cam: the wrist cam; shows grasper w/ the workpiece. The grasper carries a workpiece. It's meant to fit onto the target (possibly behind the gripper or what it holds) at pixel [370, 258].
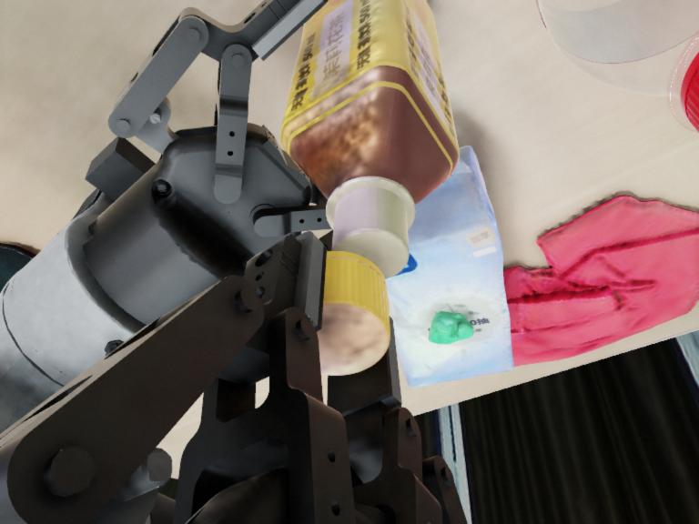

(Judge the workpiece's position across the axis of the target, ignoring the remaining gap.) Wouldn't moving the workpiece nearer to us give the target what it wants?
Yes
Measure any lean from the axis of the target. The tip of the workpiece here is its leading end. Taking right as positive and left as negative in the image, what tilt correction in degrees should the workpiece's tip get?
1.8°
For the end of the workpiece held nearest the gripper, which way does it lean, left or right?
right
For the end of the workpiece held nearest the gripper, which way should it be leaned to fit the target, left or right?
left
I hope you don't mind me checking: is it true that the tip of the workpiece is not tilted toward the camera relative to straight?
Yes
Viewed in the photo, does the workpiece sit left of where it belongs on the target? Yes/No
Yes
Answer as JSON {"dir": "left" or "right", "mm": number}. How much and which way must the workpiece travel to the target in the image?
{"dir": "right", "mm": 10}
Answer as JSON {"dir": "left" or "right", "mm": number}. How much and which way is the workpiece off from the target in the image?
{"dir": "left", "mm": 10}
